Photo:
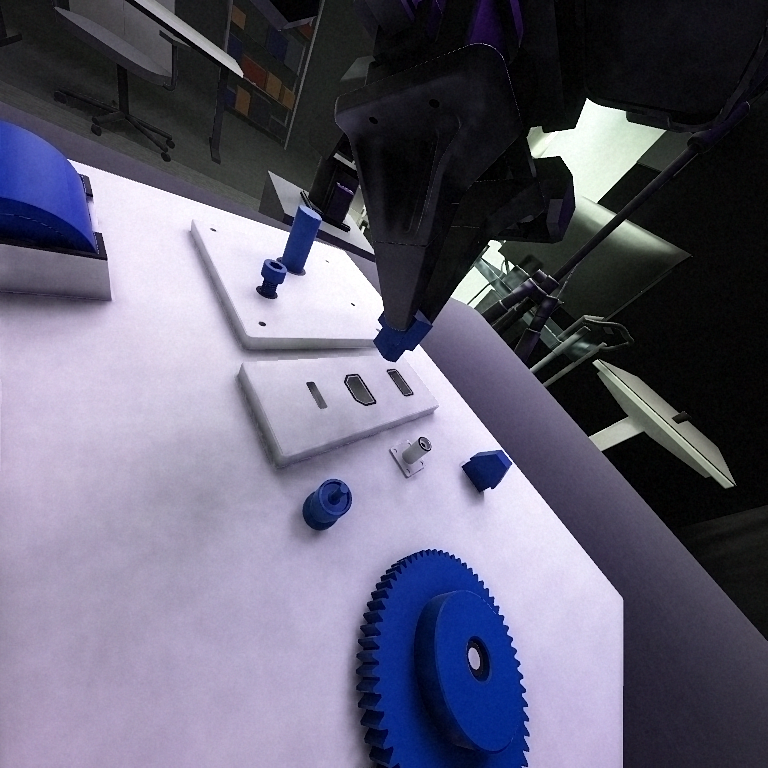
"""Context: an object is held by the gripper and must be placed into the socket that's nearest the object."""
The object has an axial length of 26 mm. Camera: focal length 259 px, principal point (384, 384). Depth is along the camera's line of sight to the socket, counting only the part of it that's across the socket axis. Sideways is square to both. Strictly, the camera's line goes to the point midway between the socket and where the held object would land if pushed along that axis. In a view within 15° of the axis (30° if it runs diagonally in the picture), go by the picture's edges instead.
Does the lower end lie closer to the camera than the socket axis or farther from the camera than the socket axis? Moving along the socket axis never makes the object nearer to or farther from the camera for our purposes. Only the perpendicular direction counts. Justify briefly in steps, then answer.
Lower end at (383, 350), socket at (358, 389)
Gap along the axis ≈ 27.0 mm
Pushed straight in, it lands at (359, 383)
Its miss has a component of 5.2 px farther from the camera
Scale that way ≈ 1.11 px/mm
Offset = 5.2 / 1.11 = 4.7 mm
=> Farther
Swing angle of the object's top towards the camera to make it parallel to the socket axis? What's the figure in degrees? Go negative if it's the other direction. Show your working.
Lower end at (383, 350)
10 mm back along its center line: (394, 335)
If it were straight, that would be at (393, 336)
The difference has a component of 1.0 px farther from the camera
At about 0.89 px/mm, that's 1.0 / 0.89 = 1.1 mm
Its top leans asin(1.1 / 10) = 6° that way, so its lower end points closer to the camera
=> 6
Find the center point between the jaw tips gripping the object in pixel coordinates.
(406, 330)
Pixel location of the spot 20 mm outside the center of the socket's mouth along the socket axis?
(376, 365)
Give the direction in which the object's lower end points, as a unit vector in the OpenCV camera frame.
[-0.55, 0.67, 0.49]
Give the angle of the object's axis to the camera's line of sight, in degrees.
66°
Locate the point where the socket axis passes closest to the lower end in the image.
(383, 356)
